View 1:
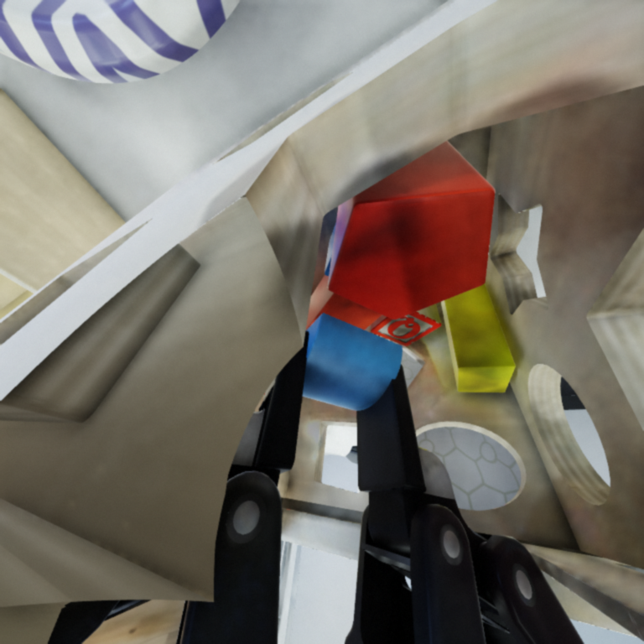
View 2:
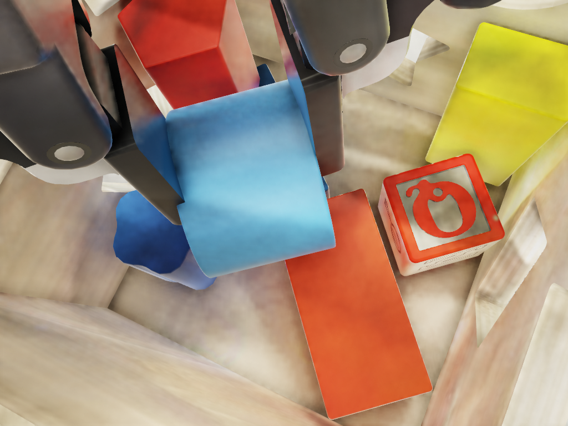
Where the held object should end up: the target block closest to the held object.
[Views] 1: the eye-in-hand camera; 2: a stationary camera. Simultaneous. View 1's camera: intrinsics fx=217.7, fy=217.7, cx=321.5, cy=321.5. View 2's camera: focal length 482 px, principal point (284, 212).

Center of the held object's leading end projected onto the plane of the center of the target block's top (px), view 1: (338, 289)
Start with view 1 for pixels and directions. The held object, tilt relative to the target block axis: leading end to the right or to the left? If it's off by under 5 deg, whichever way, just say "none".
none
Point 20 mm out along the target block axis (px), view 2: (347, 288)
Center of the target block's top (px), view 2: (347, 297)
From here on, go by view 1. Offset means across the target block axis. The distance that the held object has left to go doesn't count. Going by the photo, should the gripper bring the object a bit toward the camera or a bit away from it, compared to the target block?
A bit away from the camera, 33 mm.
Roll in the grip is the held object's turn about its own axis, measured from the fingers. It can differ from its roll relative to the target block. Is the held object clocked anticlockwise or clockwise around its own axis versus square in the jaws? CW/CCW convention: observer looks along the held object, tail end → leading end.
Clockwise
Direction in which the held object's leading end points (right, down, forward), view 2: [0.10, 0.22, 0.97]
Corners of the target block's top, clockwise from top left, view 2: (270, 214), (364, 186), (435, 391), (328, 421)
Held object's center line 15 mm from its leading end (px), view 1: (327, 392)
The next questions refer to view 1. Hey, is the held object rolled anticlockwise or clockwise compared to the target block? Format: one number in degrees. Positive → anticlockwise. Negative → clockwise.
-3
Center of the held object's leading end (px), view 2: (252, 178)
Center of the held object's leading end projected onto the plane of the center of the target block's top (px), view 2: (274, 217)
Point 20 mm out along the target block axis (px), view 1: (332, 358)
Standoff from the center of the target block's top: 0.036 m
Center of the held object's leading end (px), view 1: (332, 353)
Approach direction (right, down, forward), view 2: [0.13, 0.27, 0.95]
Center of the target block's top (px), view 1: (335, 329)
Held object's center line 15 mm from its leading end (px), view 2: (241, 158)
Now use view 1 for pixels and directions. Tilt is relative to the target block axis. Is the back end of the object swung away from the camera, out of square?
Yes
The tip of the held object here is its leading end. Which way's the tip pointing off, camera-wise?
Toward the camera.
